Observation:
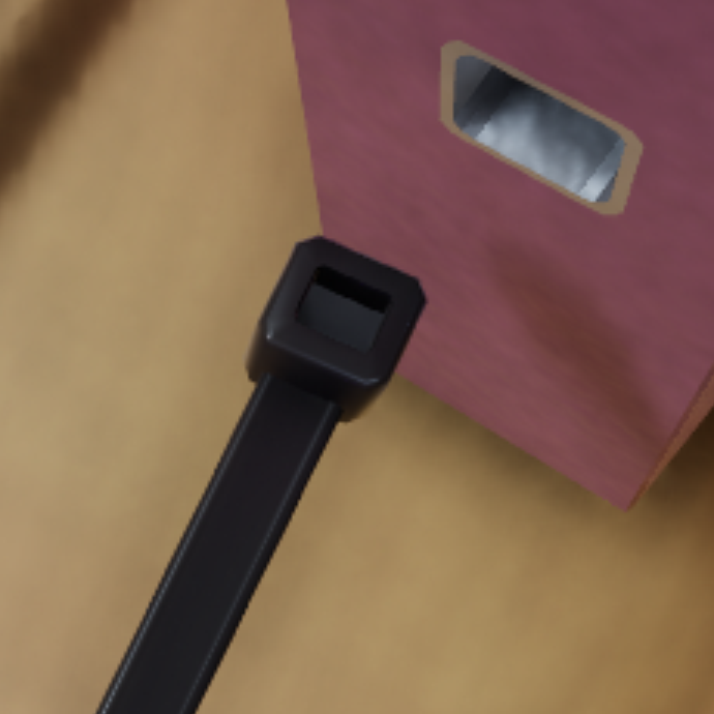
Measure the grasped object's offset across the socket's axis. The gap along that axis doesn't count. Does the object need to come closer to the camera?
Yes.
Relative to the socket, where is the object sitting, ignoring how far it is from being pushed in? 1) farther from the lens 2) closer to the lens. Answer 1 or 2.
1
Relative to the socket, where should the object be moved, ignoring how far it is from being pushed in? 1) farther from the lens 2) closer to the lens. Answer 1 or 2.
2
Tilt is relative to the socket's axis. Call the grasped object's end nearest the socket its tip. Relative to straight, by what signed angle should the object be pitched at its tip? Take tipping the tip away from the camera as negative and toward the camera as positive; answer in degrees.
+7°
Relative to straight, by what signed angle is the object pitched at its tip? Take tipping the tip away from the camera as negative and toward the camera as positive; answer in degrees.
-7°
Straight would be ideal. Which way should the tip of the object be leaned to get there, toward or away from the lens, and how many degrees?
Toward the lens, 7°
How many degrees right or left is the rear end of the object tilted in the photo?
7° right.
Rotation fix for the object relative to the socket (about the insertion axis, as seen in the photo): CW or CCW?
CCW
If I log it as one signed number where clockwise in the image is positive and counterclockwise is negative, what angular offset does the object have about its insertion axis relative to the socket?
13°
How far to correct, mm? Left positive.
-2.8 mm
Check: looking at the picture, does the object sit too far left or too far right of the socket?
Too far left
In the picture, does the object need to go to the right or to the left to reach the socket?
It needs to go to the right.
